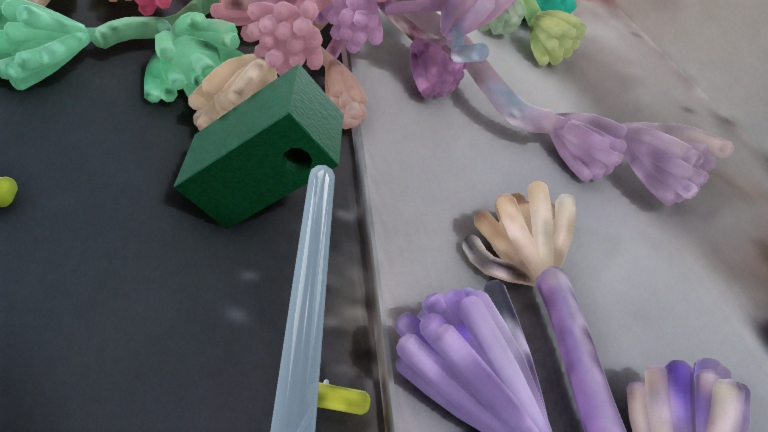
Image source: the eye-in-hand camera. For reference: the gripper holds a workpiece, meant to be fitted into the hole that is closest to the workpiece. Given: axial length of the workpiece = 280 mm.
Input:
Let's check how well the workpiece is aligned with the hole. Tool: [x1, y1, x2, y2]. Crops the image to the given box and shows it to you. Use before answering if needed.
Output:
[260, 120, 410, 270]
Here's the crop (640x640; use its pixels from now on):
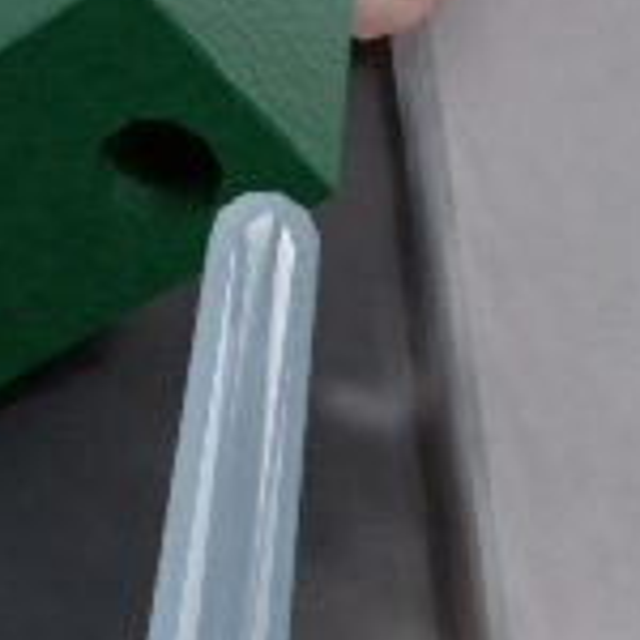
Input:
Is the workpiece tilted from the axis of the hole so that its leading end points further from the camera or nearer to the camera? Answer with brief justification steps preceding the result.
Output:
Leading end at (266, 221)
30 mm back along its center line: (235, 500)
If it were straight, that would be at (225, 564)
The difference has a component of 60.3 px nearer to the camera
At about 12.76 px/mm, that's 60.3 / 12.76 = 4.7 mm
Its rear end leans asin(4.7 / 30) = 9° that way, so its leading end points further from the camera
Answer: further
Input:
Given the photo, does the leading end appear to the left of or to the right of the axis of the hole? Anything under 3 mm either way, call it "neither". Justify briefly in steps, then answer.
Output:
Leading end at (266, 221), hole at (159, 171)
Gap along the axis ≈ 1.6 mm
Pushed straight in, it lands at (268, 205)
Its miss has a component of 113.4 px to the right
Scale that way ≈ 15.81 px/mm
Offset = 113.4 / 15.81 = 7.2 mm
Answer: right
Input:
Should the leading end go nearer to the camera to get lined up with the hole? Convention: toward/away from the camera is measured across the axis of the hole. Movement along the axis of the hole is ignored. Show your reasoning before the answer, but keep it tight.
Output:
Leading end at (266, 221), hole at (159, 171)
Gap along the axis ≈ 1.6 mm
Pushed straight in, it lands at (268, 205)
Its miss has a component of 16.7 px further from the camera
Scale that way ≈ 12.28 px/mm
Offset = 16.7 / 12.28 = 1.4 mm
Answer: yes
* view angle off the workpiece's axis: 30°
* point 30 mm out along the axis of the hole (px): (99, 508)
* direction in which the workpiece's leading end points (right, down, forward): [-0.03, -0.56, 0.83]
